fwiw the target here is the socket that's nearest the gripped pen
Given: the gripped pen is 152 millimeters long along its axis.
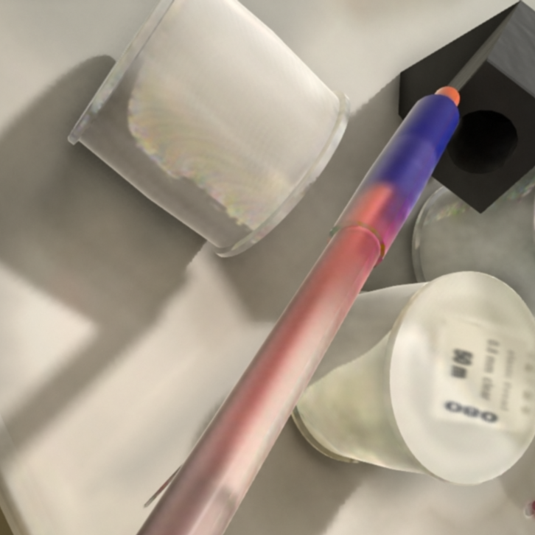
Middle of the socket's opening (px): (480, 143)
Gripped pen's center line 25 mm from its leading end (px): (417, 146)
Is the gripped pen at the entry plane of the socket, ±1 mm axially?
No
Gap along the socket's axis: 9.2 mm
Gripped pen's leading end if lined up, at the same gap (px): (472, 160)
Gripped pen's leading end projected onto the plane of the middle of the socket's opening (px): (457, 80)
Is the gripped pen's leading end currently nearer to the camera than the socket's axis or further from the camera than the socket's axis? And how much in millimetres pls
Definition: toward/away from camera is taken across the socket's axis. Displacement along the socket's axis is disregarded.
11.1 mm nearer
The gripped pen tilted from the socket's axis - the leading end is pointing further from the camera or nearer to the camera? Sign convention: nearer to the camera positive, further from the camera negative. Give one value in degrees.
-1
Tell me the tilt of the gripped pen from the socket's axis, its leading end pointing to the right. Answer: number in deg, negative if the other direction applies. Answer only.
0
